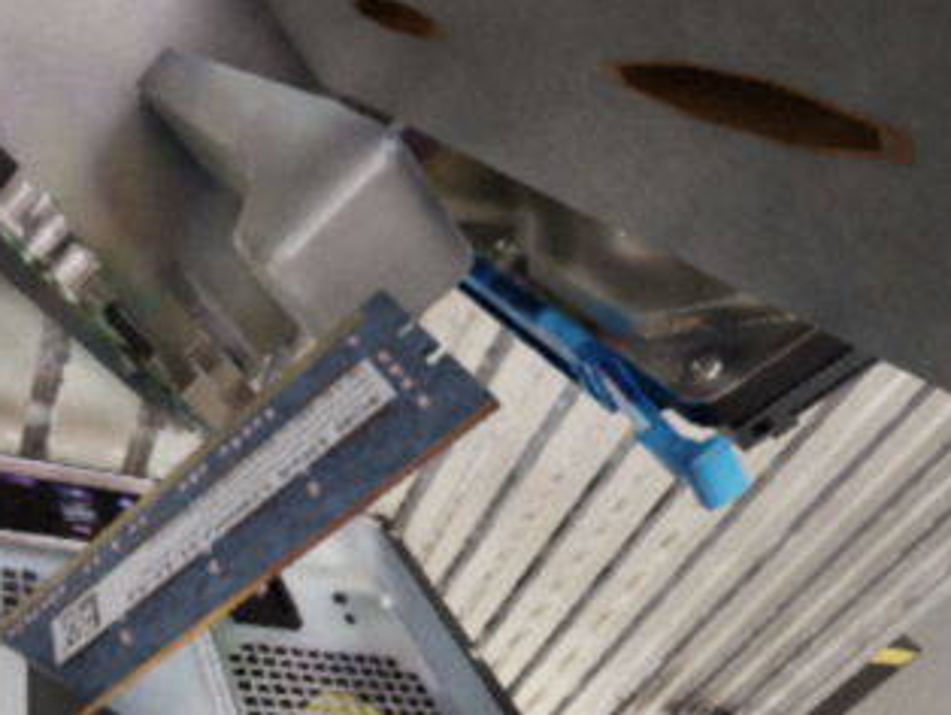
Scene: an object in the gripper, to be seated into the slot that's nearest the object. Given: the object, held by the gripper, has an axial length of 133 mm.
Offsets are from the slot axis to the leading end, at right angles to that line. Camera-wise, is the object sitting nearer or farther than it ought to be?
farther
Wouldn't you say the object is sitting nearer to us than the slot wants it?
No
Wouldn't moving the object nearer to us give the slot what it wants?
Yes
